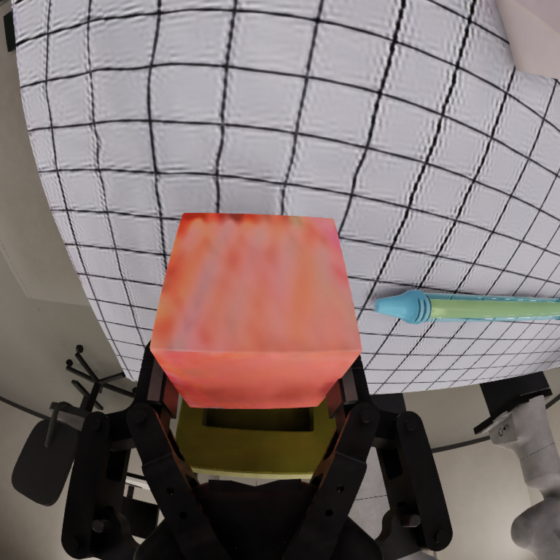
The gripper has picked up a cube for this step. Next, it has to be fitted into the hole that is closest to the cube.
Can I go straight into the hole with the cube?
No. Swing the cube's rear end 7° further from the camera, pivoting on its leading end. Turn it 4° clockwise, as seen from its rear end. Move the cube 5.3 mm to the right. Then push it straight in.

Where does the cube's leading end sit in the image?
(251, 351)

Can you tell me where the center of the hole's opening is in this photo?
(259, 381)

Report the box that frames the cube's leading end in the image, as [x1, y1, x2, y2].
[185, 301, 319, 407]

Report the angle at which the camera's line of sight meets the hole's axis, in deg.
28°

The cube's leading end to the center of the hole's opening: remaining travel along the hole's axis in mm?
37.5 mm

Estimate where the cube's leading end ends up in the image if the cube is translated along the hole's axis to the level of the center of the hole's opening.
(251, 381)
